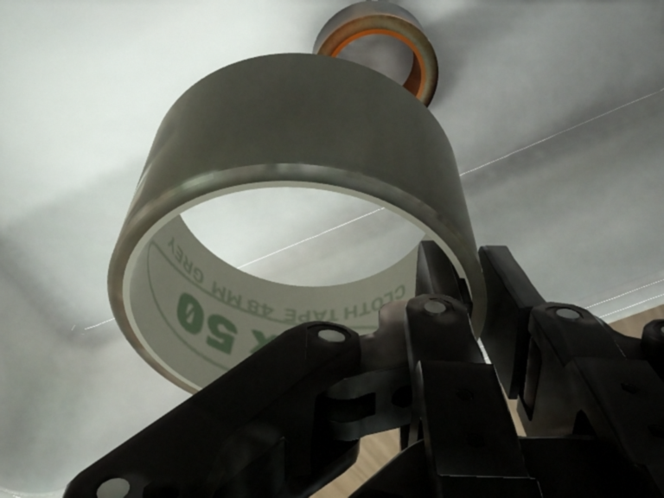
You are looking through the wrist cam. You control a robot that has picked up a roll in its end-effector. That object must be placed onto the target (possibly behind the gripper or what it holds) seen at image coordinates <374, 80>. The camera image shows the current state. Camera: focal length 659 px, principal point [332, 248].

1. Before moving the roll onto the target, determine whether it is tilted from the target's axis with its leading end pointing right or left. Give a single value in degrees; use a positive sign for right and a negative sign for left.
2

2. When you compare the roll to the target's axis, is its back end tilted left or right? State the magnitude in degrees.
Left, 2 degrees

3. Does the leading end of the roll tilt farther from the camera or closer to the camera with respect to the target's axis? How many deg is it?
Closer, 9 degrees

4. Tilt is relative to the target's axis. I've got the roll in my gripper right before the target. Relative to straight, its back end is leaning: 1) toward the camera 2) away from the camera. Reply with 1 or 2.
2

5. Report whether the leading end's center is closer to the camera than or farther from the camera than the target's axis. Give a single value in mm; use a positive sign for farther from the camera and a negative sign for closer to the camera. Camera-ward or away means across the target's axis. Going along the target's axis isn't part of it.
5

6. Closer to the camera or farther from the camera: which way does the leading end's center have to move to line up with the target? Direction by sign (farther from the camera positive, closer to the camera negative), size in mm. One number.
-5

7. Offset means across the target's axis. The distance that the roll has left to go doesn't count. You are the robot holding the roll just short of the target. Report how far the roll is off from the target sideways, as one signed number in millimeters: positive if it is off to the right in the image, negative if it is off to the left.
-25 mm
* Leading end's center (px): [305, 193]
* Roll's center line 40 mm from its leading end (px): [300, 294]
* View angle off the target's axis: 19 degrees
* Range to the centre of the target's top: 25.6 cm
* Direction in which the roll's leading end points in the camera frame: [0.00, -0.67, 0.74]
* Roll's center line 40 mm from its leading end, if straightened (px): [303, 273]
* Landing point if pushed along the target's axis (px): [308, 100]
